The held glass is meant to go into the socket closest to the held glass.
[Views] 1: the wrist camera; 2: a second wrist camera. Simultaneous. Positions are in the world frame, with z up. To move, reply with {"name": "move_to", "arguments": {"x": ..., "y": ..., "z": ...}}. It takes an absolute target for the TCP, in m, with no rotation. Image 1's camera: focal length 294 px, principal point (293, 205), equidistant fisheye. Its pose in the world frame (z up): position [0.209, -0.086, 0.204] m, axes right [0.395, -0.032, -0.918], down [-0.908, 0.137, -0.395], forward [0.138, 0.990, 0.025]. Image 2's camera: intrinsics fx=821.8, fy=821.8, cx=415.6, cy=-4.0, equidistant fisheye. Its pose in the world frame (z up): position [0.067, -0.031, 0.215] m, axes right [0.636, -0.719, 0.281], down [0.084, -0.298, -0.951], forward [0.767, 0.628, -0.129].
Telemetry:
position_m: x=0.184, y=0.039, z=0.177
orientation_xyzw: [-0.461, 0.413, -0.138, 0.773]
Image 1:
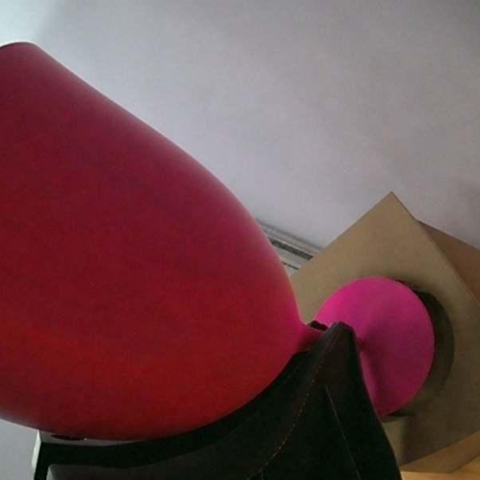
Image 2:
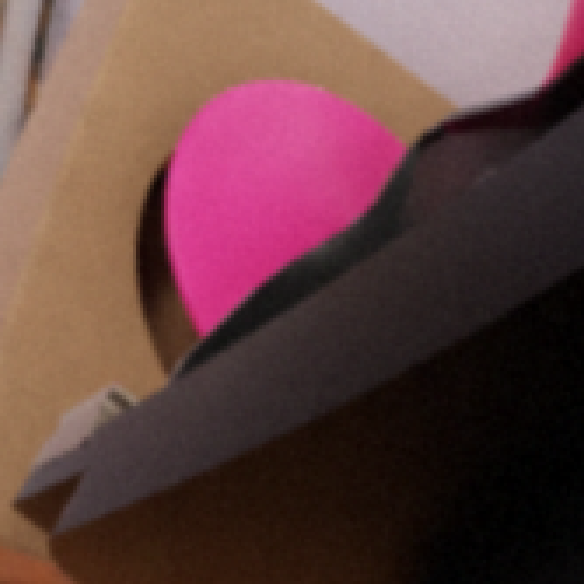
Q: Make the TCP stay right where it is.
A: {"name": "move_to", "arguments": {"x": 0.184, "y": 0.039, "z": 0.177}}
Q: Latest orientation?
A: [-0.461, 0.413, -0.138, 0.773]
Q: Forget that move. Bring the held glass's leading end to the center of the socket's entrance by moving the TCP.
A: {"name": "move_to", "arguments": {"x": 0.184, "y": 0.042, "z": 0.166}}
